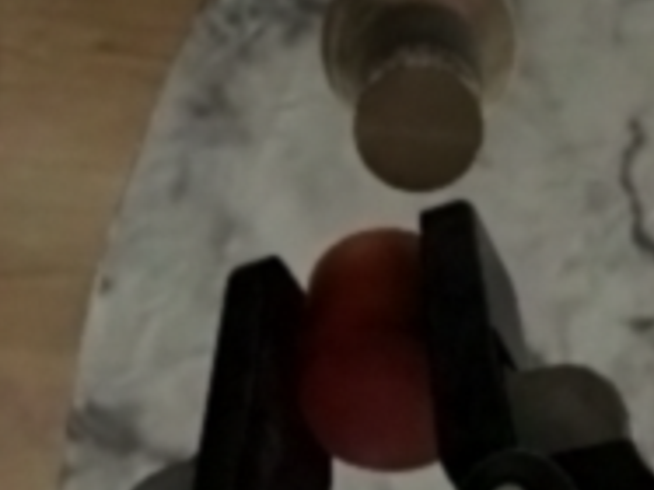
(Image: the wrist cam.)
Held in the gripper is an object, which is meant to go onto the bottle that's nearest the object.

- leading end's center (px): (391, 299)
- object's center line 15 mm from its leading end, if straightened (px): (388, 350)
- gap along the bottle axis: 17.8 mm
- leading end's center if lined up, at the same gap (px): (418, 162)
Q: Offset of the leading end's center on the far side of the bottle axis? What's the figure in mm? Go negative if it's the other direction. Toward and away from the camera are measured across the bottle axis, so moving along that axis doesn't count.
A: 20.6
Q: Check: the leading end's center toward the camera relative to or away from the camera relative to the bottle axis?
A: away
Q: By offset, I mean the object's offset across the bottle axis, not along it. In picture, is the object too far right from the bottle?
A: No
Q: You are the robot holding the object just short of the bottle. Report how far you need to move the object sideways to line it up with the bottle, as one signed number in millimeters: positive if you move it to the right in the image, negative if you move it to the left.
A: +3.1 mm
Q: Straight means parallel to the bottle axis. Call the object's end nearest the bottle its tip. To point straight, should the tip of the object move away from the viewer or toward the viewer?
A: away
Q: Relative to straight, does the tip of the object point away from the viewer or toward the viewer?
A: toward
